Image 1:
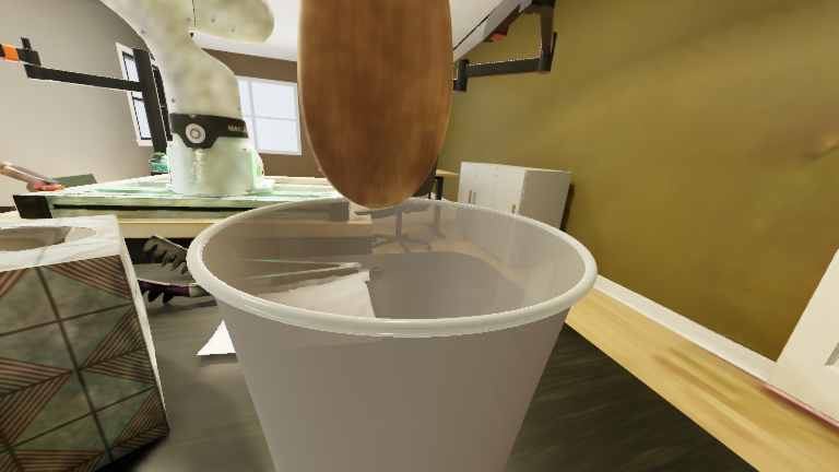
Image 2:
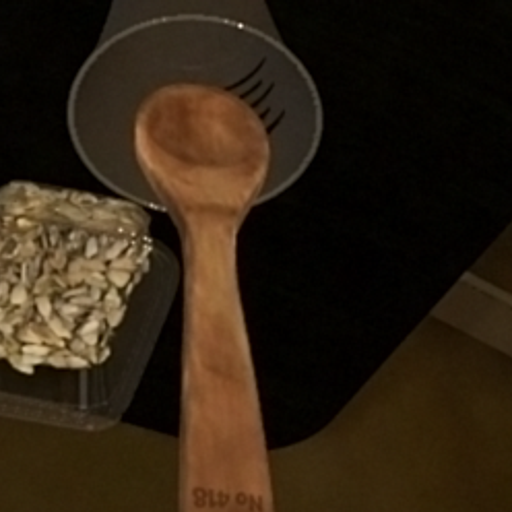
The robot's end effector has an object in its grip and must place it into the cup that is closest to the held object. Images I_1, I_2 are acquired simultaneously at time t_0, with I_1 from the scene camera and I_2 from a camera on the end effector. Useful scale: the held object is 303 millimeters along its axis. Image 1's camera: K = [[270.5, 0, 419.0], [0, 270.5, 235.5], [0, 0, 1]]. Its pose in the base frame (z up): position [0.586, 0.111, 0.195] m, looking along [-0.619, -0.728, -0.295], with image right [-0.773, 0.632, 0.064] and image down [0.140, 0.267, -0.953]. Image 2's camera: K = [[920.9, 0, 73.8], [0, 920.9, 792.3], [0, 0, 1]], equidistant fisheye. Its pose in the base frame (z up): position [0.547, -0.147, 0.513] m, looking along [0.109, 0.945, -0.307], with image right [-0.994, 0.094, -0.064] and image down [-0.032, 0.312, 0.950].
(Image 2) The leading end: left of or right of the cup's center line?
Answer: Right
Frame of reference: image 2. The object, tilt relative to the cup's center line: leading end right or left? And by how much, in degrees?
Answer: Left, 1 degree
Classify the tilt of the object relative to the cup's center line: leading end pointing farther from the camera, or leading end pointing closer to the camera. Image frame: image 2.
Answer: Farther
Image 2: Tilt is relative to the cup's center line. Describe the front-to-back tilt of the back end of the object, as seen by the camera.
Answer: Leaning toward the camera
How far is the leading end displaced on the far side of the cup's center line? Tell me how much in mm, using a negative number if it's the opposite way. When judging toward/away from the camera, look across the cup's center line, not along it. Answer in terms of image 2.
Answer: -16
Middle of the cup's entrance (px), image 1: (404, 224)
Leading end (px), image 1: (378, 207)
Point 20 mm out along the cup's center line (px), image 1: (408, 153)
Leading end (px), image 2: (197, 90)
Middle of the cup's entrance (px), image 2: (195, 122)
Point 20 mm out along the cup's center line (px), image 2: (196, 147)
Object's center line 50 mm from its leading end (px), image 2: (202, 147)
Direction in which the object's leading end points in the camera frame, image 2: [0.06, -0.93, 0.37]
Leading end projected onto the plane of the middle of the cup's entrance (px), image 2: (197, 88)
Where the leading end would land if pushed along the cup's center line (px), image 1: (378, 212)
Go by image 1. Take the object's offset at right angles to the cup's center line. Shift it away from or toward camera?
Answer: Toward
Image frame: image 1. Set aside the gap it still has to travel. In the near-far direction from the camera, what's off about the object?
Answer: It's too far from the camera.
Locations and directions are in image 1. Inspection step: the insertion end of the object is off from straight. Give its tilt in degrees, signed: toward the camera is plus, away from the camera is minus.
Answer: 3°
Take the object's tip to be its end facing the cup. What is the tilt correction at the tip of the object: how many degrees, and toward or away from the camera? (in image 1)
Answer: 3° away from the camera
